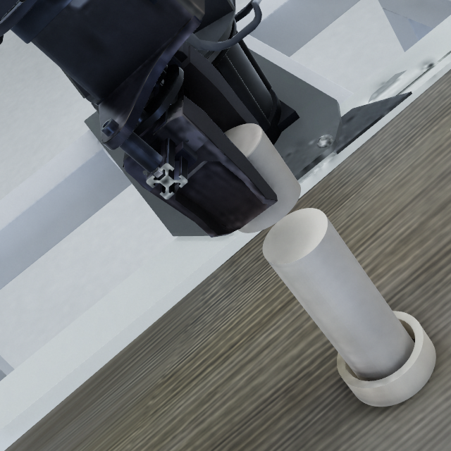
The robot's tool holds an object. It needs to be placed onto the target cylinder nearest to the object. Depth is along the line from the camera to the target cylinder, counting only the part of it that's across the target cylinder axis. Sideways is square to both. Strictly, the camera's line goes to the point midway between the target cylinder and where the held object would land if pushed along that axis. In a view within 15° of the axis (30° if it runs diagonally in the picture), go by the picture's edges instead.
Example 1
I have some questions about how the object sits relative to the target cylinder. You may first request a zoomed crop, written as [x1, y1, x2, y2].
[210, 180, 380, 350]
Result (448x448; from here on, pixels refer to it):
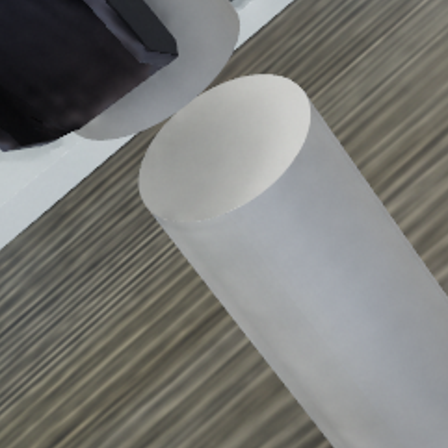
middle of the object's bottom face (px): [151, 67]
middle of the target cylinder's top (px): [223, 146]
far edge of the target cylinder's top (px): [189, 101]
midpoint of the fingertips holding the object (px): [101, 16]
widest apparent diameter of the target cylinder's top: 193 px
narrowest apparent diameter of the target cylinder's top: 115 px
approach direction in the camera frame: [0.51, 0.66, 0.55]
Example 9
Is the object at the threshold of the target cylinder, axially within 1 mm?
no
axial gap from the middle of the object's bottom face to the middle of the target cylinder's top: 18 mm
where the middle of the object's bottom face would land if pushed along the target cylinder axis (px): [212, 150]
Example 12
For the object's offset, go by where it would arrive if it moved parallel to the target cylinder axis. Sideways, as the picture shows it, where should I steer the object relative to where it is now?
Further right
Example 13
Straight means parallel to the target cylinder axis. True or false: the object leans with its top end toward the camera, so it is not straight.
False
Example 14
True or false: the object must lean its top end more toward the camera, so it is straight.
True
